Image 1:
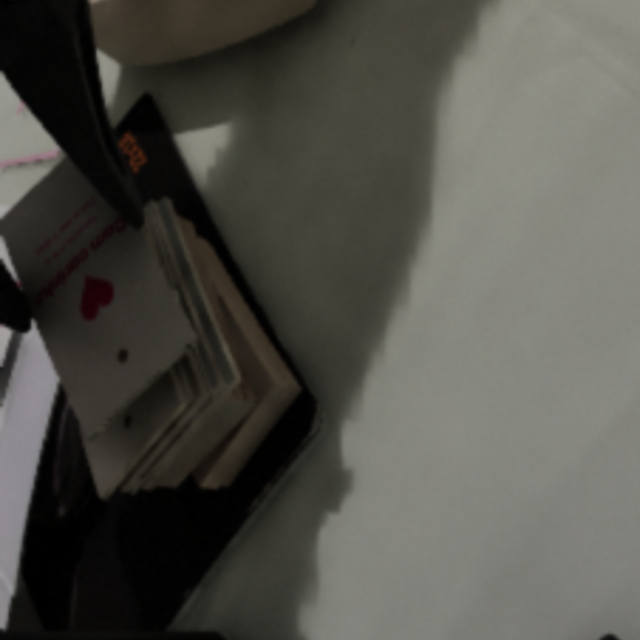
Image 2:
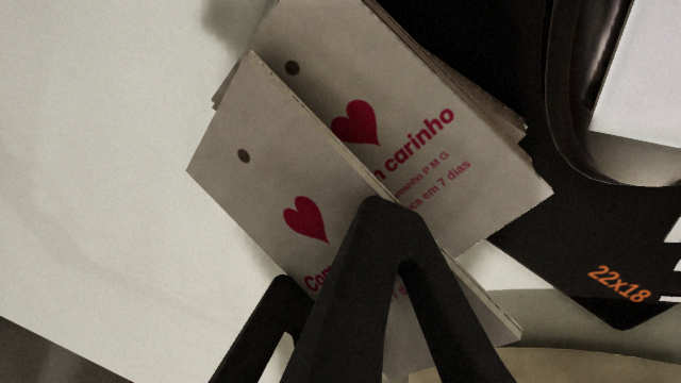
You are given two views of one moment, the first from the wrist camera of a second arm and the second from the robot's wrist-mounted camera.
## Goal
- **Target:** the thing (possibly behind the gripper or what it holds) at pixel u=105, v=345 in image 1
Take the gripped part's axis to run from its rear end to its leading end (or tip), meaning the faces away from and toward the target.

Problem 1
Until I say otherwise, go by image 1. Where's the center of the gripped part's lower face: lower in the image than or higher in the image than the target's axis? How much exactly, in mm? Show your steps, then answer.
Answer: Leading end at (90, 279), target at (105, 345)
Gap along the axis ≈ 21.2 mm
Pushed straight on, it lands at (134, 298)
Its miss has a component of 54.8 px up in the image
Scale that way ≈ 3.09 px/mm
Offset = 54.8 / 3.09 = 17.7 mm
Final answer: Higher, 17.7 mm
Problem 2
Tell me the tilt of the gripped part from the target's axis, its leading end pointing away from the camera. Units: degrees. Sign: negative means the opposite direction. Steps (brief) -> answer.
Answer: If it were straight, the gripped part would be seen about 56° from end-on
It's seen about 38° from end-on
Its rear end leans 56 - 38 = 18° closer to the camera, so its leading end points farther from the camera
Final answer: 18
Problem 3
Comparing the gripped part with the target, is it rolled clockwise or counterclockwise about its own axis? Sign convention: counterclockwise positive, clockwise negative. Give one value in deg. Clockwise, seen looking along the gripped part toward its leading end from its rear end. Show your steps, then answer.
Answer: Across its leading end, its midline runs from (39, 328) to (144, 229)
Matched to the target, that would run from (38, 325) to (145, 232)
So it's rolled about 3° counterclockwise
Final answer: 3
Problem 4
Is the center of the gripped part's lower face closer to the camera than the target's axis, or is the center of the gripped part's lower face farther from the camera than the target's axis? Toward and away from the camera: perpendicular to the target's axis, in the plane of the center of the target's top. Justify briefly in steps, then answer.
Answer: Image 1: leading end at (90, 279), target at (105, 345)
Image 2: leading end at (334, 235), target at (379, 145)
Let g be the gap along the axis, d the offset away from image 1's camera, and s the offset downward in image 1
s ≈ -17.7 mm
In image 1 it looks 12.1 mm out along the axis: 0.81 g + 0.59 d + 0.02 s = 12.1
In image 2 it looks -5.7 mm across the axis (right is positive): 0.99 d - 0.12 s = -5.7
Solving: g = 21.1 mm, d = -7.9 mm
Final answer: Closer
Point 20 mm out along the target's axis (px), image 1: (63, 330)
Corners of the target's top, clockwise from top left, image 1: (122, 205), (182, 404), (99, 500), (46, 297)
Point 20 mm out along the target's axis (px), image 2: (370, 181)
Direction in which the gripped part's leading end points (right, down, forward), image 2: [0.49, -0.49, 0.72]
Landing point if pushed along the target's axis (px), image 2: (347, 193)
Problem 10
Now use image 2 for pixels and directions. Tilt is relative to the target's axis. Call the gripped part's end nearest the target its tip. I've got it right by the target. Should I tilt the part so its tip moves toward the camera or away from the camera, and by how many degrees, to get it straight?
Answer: Tip away from the camera, 6°
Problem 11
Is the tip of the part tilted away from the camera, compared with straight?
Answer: No
